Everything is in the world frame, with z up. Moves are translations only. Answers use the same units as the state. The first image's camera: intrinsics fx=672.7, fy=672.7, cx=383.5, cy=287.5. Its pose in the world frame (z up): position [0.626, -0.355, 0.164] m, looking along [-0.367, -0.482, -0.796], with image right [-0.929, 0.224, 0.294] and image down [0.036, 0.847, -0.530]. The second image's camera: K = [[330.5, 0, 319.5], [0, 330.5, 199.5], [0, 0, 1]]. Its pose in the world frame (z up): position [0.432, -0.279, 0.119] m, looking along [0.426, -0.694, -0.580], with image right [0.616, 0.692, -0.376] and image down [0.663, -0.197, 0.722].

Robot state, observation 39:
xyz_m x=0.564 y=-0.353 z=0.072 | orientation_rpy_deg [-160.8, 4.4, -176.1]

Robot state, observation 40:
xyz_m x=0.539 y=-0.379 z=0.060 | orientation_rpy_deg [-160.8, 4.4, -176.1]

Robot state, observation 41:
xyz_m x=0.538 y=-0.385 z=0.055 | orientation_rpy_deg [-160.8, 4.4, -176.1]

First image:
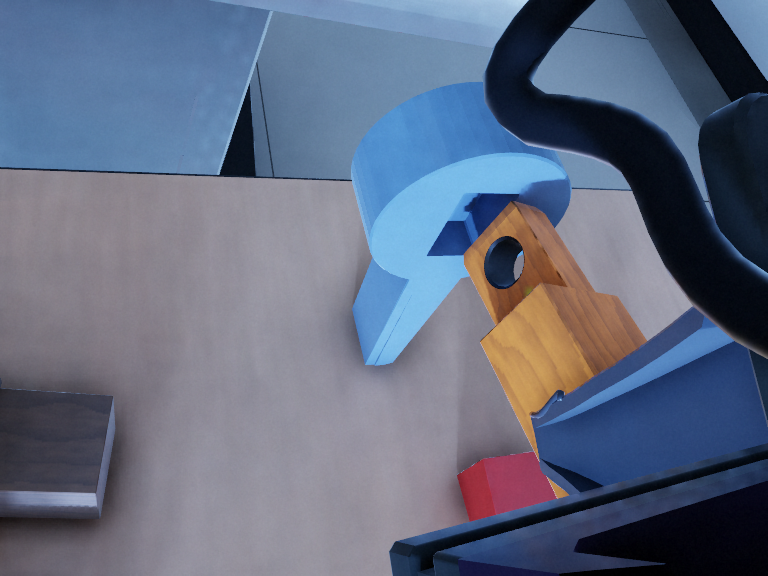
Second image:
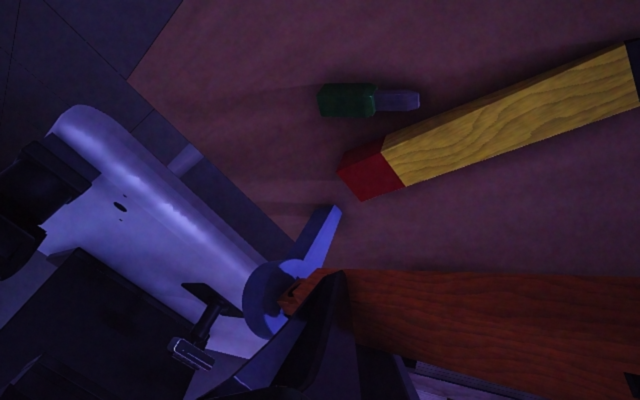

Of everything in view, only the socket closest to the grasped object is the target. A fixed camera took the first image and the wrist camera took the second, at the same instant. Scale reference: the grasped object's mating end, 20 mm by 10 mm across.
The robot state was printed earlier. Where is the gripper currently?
x=0.538 y=-0.385 z=0.055

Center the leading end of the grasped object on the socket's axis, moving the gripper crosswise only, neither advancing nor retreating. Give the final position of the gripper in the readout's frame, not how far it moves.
x=0.544 y=-0.385 z=0.054

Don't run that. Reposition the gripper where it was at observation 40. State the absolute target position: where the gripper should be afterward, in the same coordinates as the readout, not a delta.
x=0.539 y=-0.379 z=0.060

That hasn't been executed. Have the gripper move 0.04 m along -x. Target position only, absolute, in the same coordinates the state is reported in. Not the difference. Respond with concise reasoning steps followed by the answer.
Now at x=0.538 y=-0.385 z=0.055
Move by x=-0.040 y=0.000 z=0.000
x: 0.538 - 0.040 = 0.498
y: -0.385 + 0.000 = -0.385
z: 0.055 + 0.000 = 0.055
So: x=0.498 y=-0.385 z=0.055
